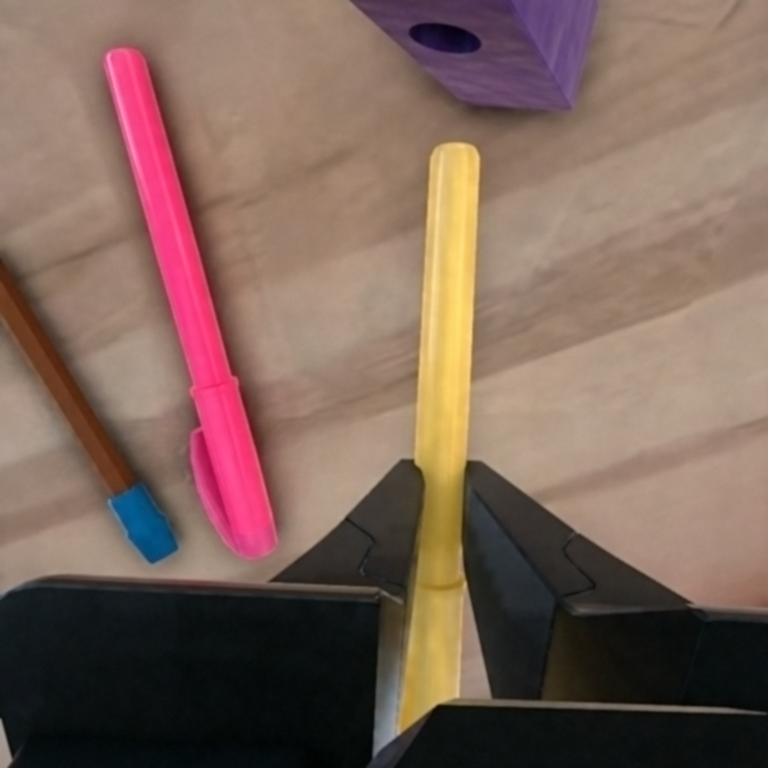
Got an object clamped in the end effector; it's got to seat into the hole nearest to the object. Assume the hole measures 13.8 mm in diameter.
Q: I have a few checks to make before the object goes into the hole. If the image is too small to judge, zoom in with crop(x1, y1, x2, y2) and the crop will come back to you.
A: crop(290, 0, 660, 370)
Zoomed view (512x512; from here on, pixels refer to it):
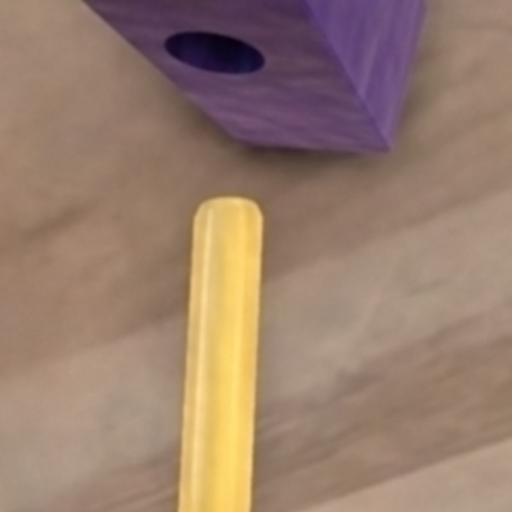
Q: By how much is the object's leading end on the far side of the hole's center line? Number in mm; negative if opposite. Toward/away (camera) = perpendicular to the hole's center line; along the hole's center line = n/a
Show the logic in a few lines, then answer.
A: Leading end at (228, 207), hole at (214, 54)
Gap along the axis ≈ 19.1 mm
Pushed straight in, it lands at (260, 50)
Its miss has a component of 12.3 px nearer to the camera
Scale that way ≈ 2.93 px/mm
Offset = 12.3 / 2.93 = 4.2 mm
Answer: -4.2
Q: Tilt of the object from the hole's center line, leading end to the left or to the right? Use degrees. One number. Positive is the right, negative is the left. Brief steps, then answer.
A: Leading end at (228, 207)
30 mm back along its center line: (217, 431)
If it were straight, that would be at (184, 426)
The difference has a component of 32.4 px to the right
At about 7.06 px/mm, that's 32.4 / 7.06 = 4.6 mm
Its rear end leans asin(4.6 / 30) = 9° that way, so its leading end points to the left
Answer: -9
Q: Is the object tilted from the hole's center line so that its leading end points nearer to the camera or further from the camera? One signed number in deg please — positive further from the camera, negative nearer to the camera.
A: 9
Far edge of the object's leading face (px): (226, 218)
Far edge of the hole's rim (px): (212, 72)
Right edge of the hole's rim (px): (265, 63)
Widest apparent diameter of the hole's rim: 103 px
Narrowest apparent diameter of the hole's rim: 39 px
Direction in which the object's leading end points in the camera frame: [0.04, -1.00, -0.09]
